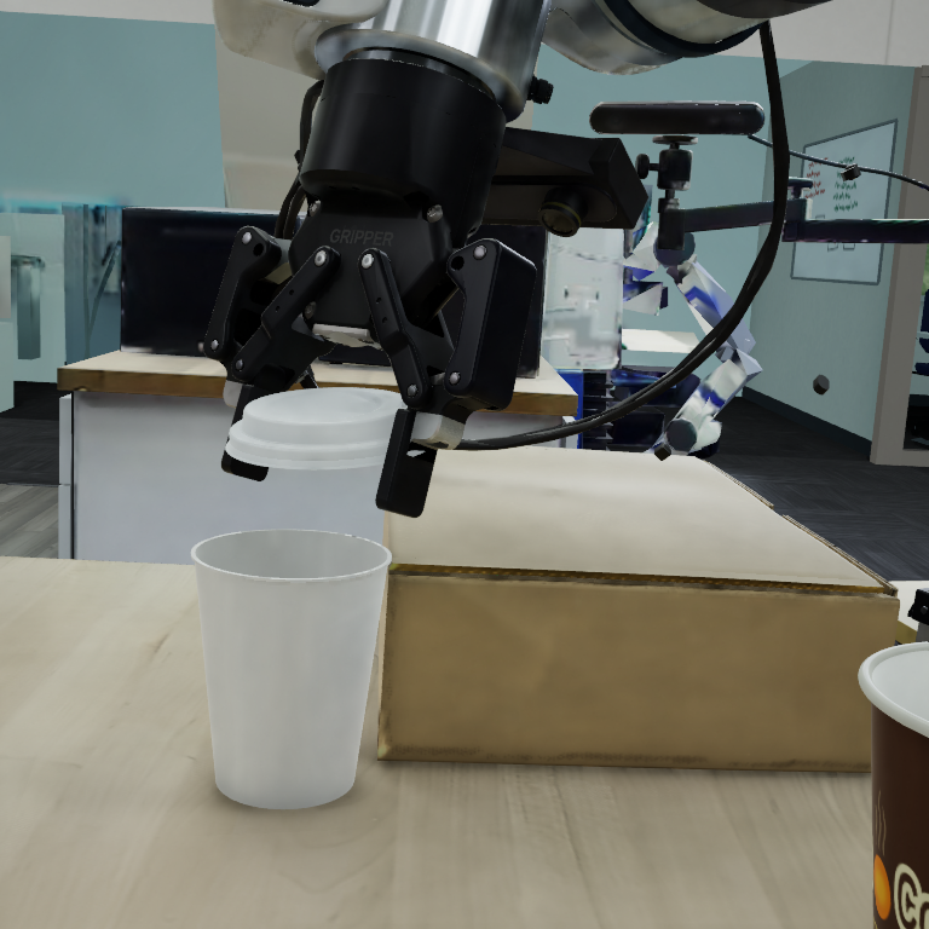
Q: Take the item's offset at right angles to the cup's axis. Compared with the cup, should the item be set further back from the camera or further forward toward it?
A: Further forward
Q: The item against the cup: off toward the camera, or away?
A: away
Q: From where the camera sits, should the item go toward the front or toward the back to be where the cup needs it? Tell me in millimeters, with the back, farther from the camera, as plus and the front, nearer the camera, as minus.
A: -24 mm
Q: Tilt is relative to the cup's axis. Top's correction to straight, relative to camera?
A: 5° away from the camera.
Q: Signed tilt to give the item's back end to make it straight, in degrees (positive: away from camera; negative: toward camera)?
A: +5°
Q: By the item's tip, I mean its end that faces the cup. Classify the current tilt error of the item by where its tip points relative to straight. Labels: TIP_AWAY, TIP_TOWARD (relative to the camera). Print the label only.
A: TIP_AWAY
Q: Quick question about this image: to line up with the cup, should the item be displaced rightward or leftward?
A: It should be displaced leftward.
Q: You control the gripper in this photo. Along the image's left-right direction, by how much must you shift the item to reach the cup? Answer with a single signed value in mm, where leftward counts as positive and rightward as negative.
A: +14 mm
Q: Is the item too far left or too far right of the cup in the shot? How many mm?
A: Right, 14 mm
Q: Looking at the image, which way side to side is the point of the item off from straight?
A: Right
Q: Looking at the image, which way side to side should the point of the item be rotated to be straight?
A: Left
